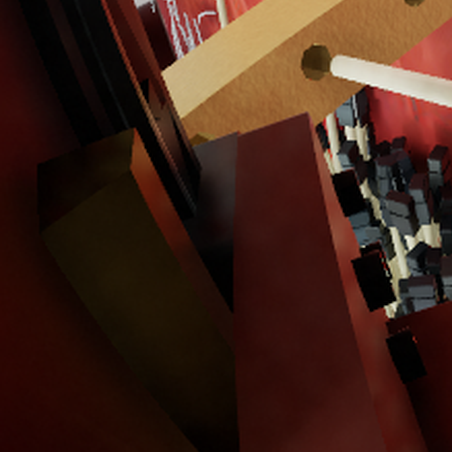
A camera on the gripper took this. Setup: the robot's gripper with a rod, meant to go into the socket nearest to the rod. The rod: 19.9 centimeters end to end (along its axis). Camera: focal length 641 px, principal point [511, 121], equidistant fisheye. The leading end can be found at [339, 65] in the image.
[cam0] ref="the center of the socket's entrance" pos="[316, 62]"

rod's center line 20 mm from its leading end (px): [393, 79]
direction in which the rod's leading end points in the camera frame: [-0.75, -0.20, 0.63]
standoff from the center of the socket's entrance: 12 mm
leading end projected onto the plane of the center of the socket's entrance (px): [311, 59]
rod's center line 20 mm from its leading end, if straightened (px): [394, 77]
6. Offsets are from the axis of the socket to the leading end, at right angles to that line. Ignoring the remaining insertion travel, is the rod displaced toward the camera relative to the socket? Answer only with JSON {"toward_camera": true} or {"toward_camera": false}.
{"toward_camera": true}
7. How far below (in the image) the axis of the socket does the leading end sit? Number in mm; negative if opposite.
0
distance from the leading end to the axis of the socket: 2 mm
